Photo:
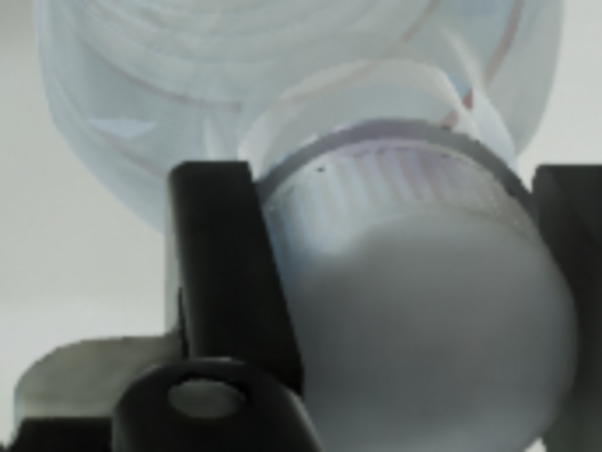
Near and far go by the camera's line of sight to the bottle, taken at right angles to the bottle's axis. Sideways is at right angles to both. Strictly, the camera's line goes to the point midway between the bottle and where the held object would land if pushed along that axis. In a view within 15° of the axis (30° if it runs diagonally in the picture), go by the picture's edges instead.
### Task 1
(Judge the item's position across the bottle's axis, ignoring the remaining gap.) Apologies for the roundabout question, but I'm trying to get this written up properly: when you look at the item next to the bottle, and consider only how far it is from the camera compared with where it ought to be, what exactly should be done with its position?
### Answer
Move it farther from the camera
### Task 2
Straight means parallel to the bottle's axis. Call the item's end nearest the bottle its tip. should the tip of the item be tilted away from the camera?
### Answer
no
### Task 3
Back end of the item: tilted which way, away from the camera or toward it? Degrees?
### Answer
Toward the camera, 2°
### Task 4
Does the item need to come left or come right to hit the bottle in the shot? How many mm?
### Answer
Right, 1.8 mm
